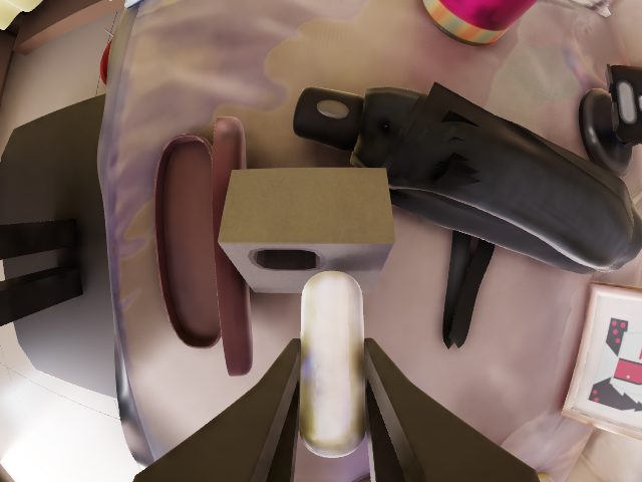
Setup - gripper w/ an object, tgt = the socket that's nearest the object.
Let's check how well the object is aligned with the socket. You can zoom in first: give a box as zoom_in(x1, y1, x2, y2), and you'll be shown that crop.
zoom_in(110, 142, 450, 482)
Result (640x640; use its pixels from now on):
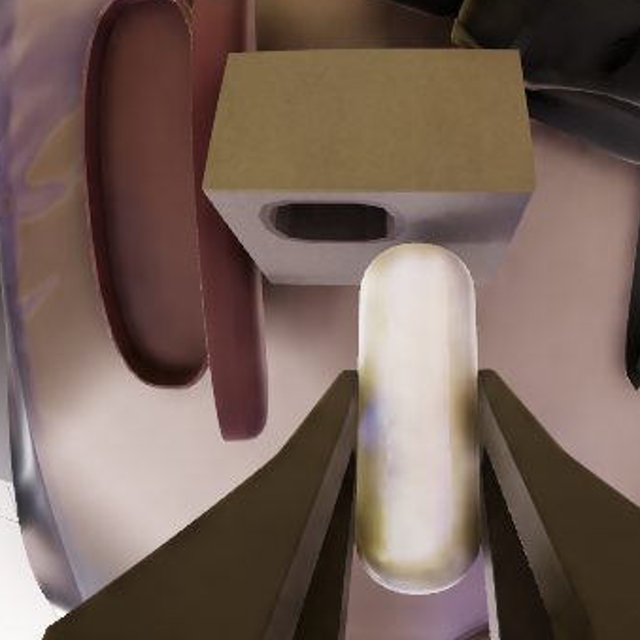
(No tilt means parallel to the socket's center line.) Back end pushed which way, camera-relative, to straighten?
Away from the camera.
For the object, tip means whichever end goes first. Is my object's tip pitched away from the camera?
Yes.
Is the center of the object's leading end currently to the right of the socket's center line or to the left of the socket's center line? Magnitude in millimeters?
Right, 18 mm
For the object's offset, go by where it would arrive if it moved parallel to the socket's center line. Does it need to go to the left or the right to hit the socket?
left
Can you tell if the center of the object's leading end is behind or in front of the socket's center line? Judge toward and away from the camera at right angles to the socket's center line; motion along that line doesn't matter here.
Behind
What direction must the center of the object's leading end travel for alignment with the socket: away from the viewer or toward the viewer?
Toward
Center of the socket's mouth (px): (332, 223)
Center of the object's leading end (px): (416, 248)
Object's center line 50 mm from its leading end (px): (418, 491)
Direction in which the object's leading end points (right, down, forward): [0.00, -0.88, 0.47]
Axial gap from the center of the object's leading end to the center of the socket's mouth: 3 mm
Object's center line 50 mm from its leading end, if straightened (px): (416, 490)
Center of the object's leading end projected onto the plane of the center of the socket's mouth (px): (416, 235)
